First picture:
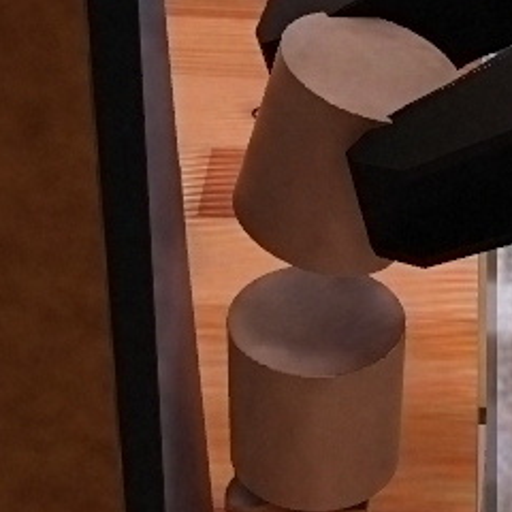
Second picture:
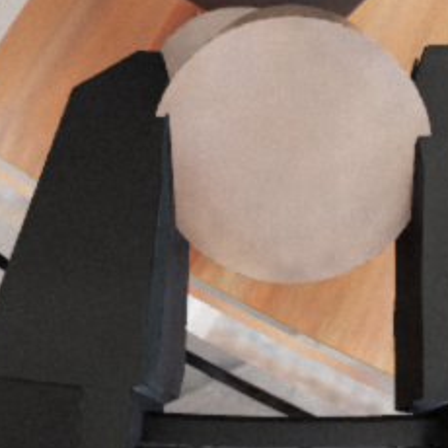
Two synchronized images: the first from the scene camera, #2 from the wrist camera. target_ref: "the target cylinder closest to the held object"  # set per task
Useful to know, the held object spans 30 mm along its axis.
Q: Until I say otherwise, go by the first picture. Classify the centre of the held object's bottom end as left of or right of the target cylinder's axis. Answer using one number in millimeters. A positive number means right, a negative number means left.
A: 0.1
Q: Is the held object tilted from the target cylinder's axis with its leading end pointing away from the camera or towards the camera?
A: Away
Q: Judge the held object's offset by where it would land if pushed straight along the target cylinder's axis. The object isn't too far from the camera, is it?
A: Yes, it is.
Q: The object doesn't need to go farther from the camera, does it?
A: No, it doesn't.
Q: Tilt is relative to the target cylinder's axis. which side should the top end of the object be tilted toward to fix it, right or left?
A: left
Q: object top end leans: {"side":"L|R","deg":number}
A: {"side":"R","deg":15}
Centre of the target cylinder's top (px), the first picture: (316, 317)
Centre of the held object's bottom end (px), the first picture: (318, 217)
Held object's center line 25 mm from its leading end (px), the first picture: (363, 91)
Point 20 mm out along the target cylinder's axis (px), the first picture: (318, 218)
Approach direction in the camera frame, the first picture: [0.00, 0.80, 0.60]
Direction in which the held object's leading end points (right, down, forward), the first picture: [-0.26, 0.75, 0.61]
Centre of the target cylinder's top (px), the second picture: (241, 101)
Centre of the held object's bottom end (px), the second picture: (291, 111)
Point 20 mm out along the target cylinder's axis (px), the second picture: (256, 89)
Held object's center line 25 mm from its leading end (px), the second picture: (291, 144)
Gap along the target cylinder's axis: 16.0 mm
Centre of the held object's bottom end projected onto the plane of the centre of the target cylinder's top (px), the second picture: (275, 119)
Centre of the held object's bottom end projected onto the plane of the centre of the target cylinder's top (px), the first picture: (317, 296)
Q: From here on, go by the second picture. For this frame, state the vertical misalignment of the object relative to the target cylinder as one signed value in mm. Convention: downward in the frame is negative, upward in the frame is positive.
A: -2.5 mm
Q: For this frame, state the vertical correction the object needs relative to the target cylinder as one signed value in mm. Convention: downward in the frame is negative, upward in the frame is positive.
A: +2.5 mm
